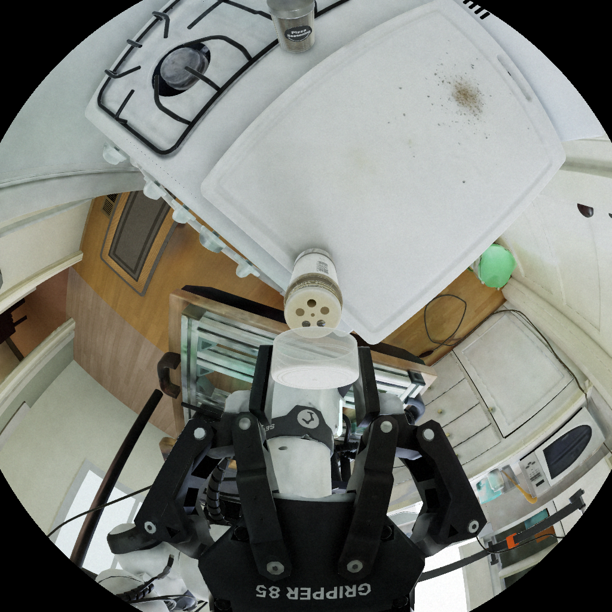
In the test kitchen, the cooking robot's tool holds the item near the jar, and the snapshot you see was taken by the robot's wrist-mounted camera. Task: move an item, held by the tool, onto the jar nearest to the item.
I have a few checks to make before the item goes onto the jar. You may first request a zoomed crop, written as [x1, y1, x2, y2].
[240, 270, 410, 440]
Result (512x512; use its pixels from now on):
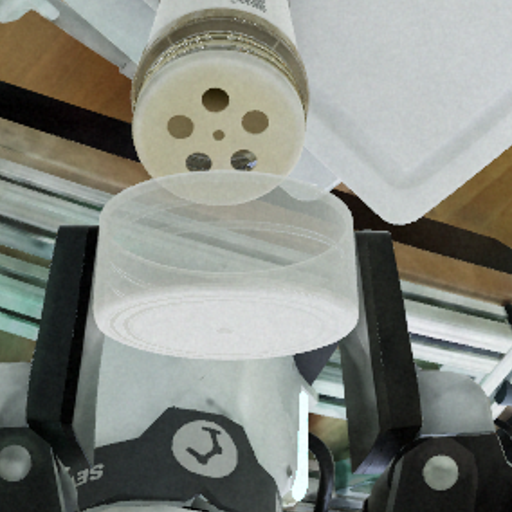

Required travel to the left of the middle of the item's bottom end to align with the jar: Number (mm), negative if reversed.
2

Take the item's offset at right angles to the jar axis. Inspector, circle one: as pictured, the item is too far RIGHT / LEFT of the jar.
Right

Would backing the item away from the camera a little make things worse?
No

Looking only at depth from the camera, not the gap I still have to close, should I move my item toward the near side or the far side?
Toward the far side.

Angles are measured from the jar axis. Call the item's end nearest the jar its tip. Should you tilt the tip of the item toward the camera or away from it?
away

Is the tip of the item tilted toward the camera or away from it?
toward
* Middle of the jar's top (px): (218, 135)
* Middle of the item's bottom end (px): (225, 229)
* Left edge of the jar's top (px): (131, 134)
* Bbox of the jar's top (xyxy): [132, 55, 304, 206]
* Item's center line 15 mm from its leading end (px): (225, 312)
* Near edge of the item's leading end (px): (228, 169)
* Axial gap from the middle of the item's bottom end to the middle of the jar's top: 41 mm
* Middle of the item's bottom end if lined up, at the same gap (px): (215, 250)
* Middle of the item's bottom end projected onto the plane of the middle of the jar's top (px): (227, 117)
